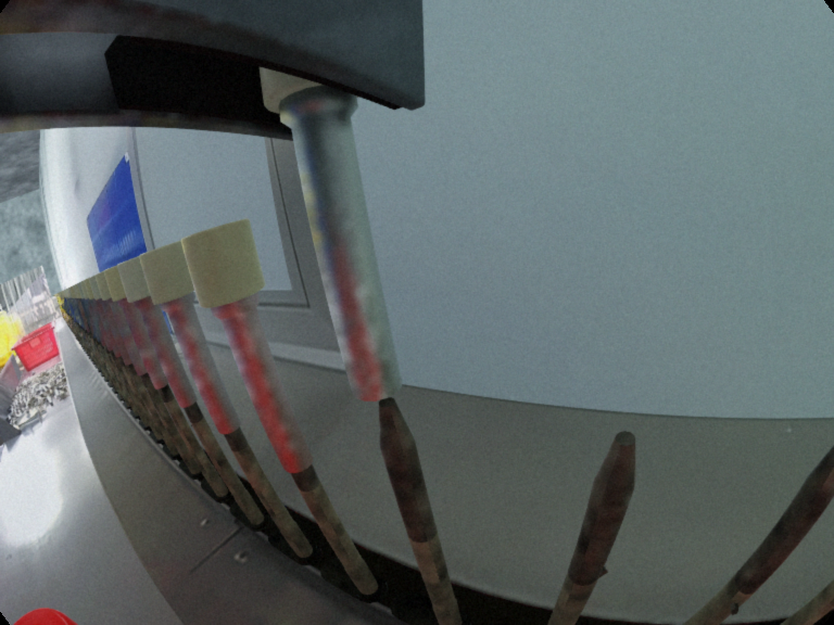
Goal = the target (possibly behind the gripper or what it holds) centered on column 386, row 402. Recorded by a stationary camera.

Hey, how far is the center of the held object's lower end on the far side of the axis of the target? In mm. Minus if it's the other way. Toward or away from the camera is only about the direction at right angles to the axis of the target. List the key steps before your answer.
Lower end at [377, 386], target at [386, 402]
Gap along the axis ≈ 1.7 mm
Pushed straight on, it lands at [378, 392]
Its miss has a component of 10.8 px to the far side
Scale that way ≈ 2.28 px/mm
Offset = 10.8 / 2.28 = 4.7 mm
=> +4.7
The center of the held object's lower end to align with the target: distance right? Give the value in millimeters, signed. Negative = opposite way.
+1.2
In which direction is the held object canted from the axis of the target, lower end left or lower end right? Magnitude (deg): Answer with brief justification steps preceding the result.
Lower end at [377, 386]
50 mm back along its center line: [329, 168]
If it were straight, that would be at [328, 168]
The difference has a component of 0.5 px right
At about 4.99 px/mm, that's 0.5 / 4.99 = 0.1 mm
Its top leans asin(0.1 / 50) = 0° that way
=> 0 degrees
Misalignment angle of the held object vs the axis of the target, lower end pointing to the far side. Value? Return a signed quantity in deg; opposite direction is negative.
0
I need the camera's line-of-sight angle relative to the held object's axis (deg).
60
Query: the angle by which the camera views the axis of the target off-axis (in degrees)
57
